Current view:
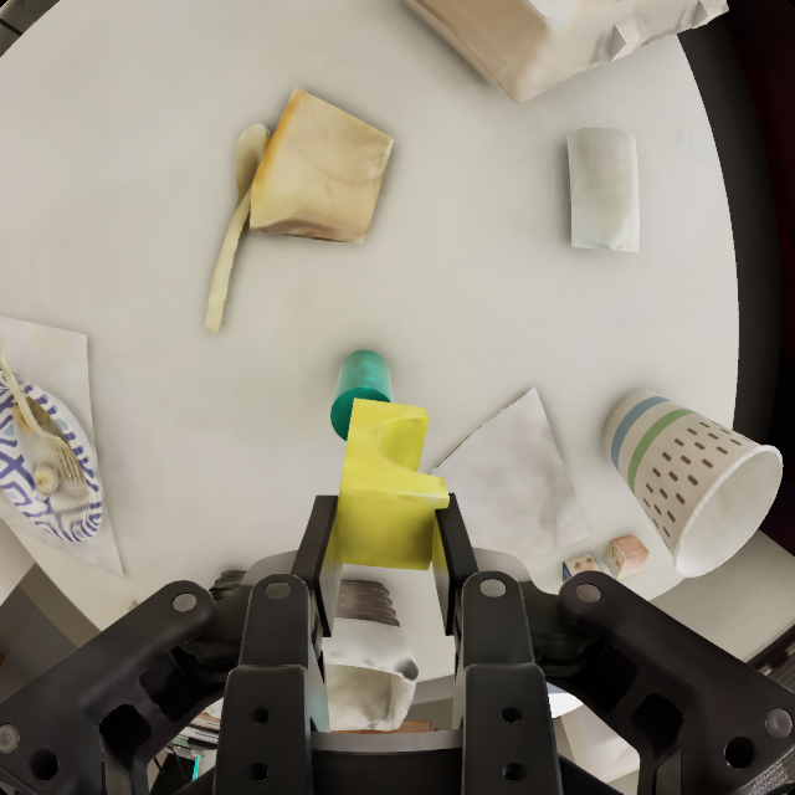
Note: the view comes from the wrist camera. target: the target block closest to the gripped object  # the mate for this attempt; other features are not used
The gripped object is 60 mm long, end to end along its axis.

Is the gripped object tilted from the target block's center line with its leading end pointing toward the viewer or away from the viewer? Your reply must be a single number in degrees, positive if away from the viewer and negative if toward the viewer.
0
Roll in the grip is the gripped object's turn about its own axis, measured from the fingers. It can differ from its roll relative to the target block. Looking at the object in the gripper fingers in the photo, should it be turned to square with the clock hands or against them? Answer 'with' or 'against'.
against
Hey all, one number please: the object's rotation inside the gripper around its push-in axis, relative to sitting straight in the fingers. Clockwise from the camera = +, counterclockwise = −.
10°
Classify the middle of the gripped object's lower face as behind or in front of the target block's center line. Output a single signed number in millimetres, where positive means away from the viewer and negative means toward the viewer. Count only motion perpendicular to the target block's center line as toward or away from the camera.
3.1
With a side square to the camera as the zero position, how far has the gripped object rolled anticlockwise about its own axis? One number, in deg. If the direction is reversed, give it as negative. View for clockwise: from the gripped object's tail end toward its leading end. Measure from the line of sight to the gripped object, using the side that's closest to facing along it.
-10
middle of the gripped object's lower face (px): (385,434)
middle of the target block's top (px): (362,418)
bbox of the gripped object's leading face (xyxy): [346, 397, 426, 467]
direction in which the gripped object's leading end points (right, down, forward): [-0.04, -0.38, 0.92]
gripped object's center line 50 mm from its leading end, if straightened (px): (390,511)
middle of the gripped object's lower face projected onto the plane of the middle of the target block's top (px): (384,424)
